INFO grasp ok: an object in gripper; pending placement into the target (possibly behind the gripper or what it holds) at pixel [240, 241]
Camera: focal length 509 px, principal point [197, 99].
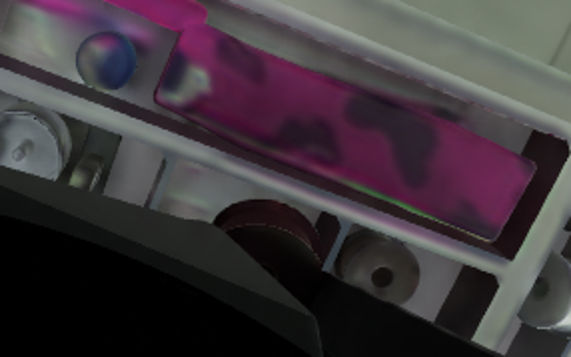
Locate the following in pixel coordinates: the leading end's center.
[262, 247]
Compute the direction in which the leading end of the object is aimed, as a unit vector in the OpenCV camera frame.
[0.17, -0.35, 0.92]
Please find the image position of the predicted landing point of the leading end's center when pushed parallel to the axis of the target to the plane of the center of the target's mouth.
[241, 188]
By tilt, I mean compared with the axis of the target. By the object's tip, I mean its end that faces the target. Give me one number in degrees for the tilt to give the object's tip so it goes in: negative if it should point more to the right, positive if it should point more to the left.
+15°
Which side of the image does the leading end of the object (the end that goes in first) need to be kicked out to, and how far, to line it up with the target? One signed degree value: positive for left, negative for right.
15°
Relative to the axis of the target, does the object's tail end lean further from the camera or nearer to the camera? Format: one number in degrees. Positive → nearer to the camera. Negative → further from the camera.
-7
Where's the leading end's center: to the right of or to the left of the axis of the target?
Right
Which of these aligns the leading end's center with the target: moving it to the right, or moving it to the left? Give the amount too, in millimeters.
Left, 4.0 mm
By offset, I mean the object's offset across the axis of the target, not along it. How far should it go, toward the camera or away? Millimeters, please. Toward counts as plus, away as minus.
-12.9 mm
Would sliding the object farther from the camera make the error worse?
No
